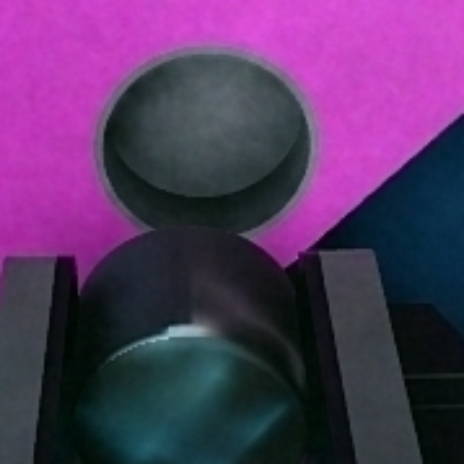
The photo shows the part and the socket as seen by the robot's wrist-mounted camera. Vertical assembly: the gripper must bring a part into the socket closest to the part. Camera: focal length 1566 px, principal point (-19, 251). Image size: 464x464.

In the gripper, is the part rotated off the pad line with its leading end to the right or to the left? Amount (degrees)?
0.1° right
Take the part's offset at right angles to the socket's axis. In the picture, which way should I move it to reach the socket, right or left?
right
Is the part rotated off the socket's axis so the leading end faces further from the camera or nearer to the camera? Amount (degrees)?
4.4° nearer
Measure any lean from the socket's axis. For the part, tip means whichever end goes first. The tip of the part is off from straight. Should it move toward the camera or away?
away
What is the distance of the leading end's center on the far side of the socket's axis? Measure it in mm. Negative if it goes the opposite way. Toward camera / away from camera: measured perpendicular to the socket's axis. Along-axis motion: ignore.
7
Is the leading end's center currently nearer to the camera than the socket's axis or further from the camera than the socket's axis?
Further
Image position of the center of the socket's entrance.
(205, 149)
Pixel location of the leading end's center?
(186, 317)
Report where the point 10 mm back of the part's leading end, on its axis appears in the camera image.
(188, 378)
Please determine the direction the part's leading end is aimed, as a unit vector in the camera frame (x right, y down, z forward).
[0.09, -0.55, 0.83]
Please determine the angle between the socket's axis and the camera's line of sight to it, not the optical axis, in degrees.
25.6
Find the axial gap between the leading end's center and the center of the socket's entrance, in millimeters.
24
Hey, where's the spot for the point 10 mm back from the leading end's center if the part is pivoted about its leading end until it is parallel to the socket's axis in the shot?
(188, 372)
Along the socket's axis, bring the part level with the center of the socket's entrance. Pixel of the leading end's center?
(183, 207)
